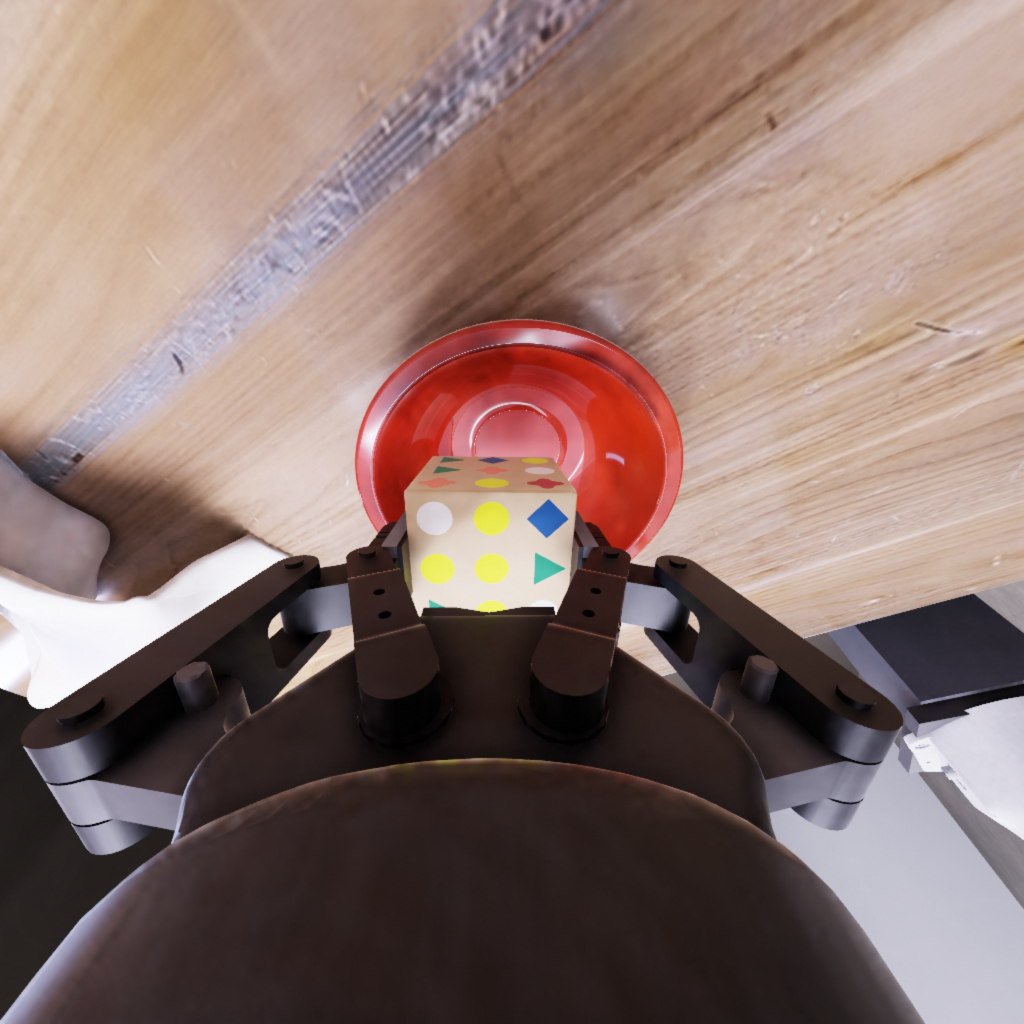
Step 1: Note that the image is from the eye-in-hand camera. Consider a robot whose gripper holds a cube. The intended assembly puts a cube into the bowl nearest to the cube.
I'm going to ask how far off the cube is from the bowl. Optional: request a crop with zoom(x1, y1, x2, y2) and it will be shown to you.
zoom(230, 230, 810, 810)
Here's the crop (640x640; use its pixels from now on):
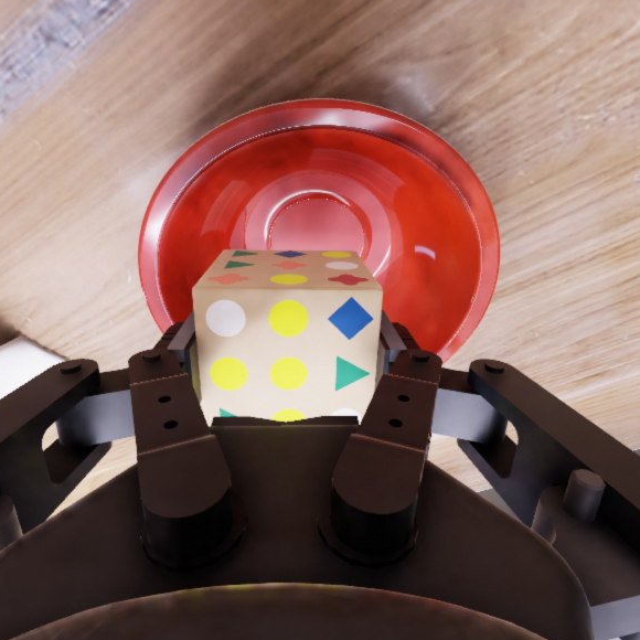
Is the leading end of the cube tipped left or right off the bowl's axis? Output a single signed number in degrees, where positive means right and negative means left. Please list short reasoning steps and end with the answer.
Leading end at [290, 312]
50 mm back along its center line: [288, 364]
If it were straight, that would be at [285, 400]
The difference has a component of 4.1 px right
At about 2.95 px/mm, that's 4.1 / 2.95 = 1.4 mm
Its back end leans asin(1.4 / 50) = 2° that way, so its leading end points left
=> -2
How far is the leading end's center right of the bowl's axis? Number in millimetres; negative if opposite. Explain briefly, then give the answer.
Leading end at [290, 312], bowl at [319, 295]
Gap along the axis ≈ 12.0 mm
Pushed straight in, it lands at [291, 296]
Its miss has a component of 27.9 px left
Scale that way ≈ 2.13 px/mm
Offset = 27.9 / 2.13 = 13.1 mm
=> -13.1
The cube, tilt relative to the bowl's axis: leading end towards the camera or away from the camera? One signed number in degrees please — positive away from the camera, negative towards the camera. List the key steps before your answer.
If it were straight, the cube would be seen about 38° from end-on
It's seen about 20° from end-on
Its back end leans 38 - 20 = 18° towards the camera, so its leading end points away from the camera
=> 18
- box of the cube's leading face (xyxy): [223, 248, 356, 368]
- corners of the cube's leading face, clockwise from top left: [223, 248], [356, 250], [349, 368], [229, 368]
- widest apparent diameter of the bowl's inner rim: 323 px
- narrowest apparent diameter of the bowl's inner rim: 270 px
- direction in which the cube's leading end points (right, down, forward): [-0.04, -0.34, 0.94]
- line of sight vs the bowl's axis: 36 degrees
